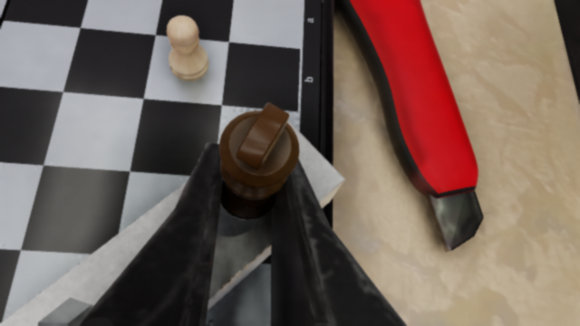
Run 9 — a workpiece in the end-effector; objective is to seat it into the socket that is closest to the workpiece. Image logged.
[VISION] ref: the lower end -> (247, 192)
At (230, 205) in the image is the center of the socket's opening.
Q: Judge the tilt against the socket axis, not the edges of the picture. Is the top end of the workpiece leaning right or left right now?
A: Right
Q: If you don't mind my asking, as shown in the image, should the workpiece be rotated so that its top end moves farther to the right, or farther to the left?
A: Its top end should move 3° farther to the left.
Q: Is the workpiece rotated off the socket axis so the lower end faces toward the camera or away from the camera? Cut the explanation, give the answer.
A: away
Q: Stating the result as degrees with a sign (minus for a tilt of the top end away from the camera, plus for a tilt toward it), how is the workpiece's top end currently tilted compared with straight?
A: +5°
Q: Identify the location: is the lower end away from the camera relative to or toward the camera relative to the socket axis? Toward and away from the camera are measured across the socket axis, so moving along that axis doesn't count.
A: away
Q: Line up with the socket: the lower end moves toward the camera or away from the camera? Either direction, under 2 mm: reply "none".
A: toward
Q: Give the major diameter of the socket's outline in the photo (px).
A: 64 px
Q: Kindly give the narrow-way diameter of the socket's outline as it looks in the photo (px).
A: 61 px
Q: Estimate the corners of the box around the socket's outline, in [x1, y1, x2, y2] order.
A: [198, 175, 261, 236]
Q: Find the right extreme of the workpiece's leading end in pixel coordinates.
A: (275, 191)
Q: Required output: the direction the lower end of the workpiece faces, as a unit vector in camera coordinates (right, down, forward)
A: [-0.15, 0.28, 0.95]
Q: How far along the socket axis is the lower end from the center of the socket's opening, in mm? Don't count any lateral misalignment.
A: 3.3 mm
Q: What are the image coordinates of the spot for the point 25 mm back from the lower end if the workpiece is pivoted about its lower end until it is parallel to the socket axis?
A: (248, 163)
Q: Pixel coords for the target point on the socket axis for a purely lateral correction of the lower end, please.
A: (230, 202)
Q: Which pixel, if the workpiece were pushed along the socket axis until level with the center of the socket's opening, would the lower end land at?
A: (247, 195)
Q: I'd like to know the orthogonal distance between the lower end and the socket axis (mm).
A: 6.1 mm
